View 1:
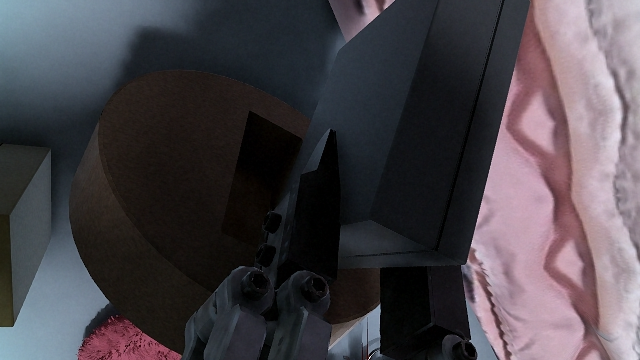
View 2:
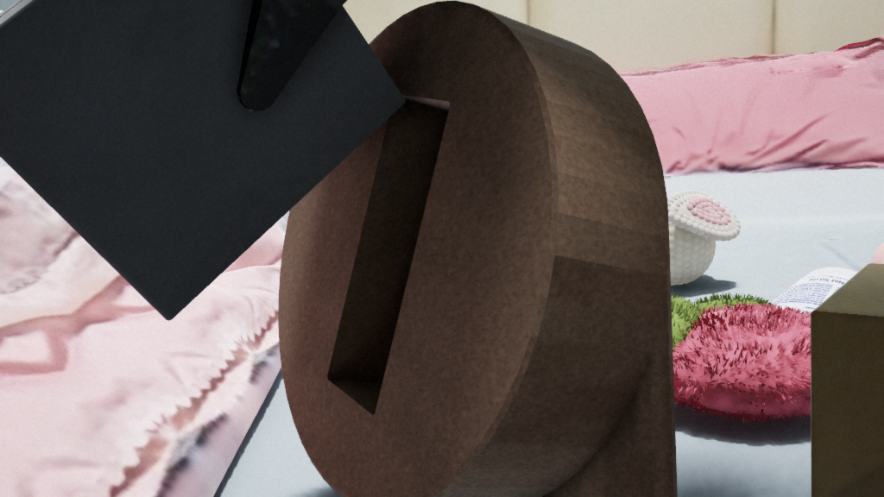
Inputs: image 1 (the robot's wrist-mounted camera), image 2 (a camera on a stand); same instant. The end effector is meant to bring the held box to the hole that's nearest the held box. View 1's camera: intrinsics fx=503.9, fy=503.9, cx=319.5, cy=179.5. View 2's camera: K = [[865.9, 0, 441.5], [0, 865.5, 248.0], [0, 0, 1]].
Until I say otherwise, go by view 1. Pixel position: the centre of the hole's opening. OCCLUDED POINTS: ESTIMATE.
[269, 177]
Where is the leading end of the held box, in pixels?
[335, 154]
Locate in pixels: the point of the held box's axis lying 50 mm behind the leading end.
[414, 116]
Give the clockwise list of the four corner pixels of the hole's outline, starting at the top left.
[249, 110], [302, 138], [295, 265], [220, 232]
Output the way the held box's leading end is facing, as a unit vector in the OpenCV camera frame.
[-0.42, 0.17, 0.89]
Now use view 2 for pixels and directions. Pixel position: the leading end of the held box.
[273, 197]
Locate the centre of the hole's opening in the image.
[384, 249]
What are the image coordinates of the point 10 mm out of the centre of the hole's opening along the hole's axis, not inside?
[351, 243]
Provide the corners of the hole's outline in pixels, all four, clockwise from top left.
[394, 94], [451, 101], [374, 416], [326, 378]
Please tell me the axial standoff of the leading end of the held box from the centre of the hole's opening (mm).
27.4 mm
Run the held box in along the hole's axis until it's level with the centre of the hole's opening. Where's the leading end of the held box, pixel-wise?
[366, 215]
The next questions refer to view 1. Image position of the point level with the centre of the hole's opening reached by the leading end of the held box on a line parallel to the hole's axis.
[297, 202]
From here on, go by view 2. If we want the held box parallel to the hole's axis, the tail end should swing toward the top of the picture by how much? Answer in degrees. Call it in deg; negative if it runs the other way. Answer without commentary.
-36.6
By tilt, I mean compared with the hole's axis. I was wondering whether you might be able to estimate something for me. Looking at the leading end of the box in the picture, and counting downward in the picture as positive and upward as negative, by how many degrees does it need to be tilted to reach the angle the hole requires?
-36.6°
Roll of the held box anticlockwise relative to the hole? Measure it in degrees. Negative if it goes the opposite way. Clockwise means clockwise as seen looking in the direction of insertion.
0.2
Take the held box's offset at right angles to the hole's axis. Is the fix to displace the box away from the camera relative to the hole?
No
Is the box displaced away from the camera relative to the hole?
Yes
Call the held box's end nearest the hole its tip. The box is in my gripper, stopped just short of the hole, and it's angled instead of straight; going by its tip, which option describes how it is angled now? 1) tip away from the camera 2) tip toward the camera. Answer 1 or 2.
1
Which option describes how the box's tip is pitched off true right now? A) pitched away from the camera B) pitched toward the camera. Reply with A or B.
A
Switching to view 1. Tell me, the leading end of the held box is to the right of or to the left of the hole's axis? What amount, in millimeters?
right, 15.2 mm
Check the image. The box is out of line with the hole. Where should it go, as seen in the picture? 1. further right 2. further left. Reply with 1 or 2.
2
